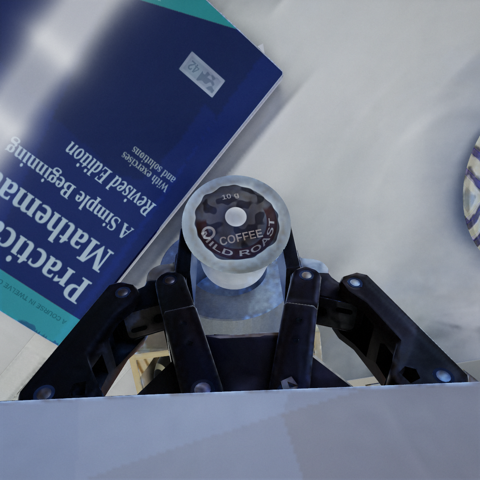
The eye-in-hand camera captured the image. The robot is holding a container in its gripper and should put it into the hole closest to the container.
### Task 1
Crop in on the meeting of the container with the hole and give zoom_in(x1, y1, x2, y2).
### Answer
zoom_in(140, 140, 380, 380)
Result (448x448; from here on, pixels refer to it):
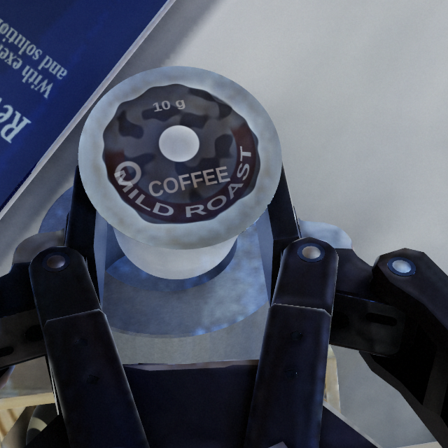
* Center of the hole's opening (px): (164, 236)
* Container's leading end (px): (175, 220)
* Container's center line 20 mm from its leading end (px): (177, 194)
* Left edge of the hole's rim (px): (90, 235)
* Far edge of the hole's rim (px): (165, 188)
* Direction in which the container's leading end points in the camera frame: [-0.04, 0.41, 0.91]
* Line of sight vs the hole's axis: 45.9 deg
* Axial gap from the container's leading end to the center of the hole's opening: 14.1 mm
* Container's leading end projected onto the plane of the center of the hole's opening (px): (175, 253)
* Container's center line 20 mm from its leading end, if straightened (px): (176, 169)
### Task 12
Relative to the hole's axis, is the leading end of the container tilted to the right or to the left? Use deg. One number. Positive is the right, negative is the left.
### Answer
-0.9
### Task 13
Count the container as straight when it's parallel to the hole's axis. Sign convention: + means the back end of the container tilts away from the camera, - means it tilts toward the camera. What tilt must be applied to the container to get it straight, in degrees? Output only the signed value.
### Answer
+25.5
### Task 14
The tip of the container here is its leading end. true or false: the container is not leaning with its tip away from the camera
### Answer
false
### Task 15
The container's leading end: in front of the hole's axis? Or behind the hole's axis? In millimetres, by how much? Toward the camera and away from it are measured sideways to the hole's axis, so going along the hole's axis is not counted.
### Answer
7.8 mm in front
